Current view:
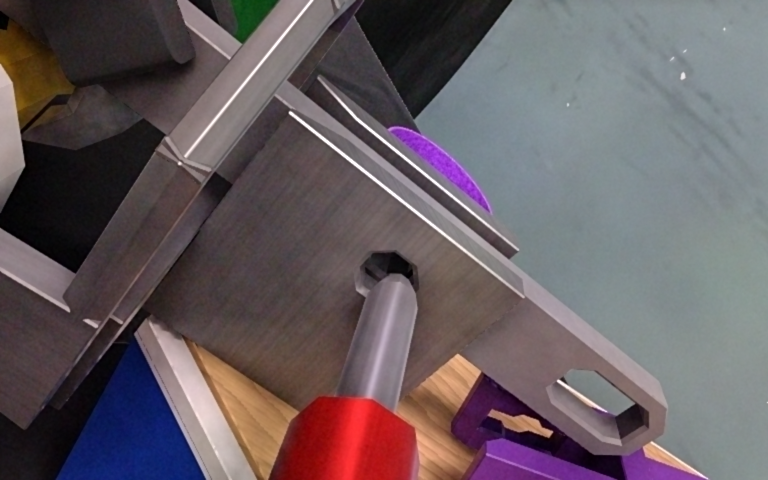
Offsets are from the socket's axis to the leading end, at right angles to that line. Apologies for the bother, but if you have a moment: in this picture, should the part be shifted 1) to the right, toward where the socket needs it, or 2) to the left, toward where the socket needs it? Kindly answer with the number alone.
2
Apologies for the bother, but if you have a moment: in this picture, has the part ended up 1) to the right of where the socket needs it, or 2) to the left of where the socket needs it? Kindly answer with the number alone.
1
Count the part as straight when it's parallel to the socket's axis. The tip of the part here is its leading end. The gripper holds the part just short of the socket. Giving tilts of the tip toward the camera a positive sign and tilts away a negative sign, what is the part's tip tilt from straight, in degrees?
+4°
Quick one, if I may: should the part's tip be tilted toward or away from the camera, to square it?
Away
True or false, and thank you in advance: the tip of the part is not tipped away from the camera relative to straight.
True
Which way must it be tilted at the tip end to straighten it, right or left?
left
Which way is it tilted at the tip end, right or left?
right
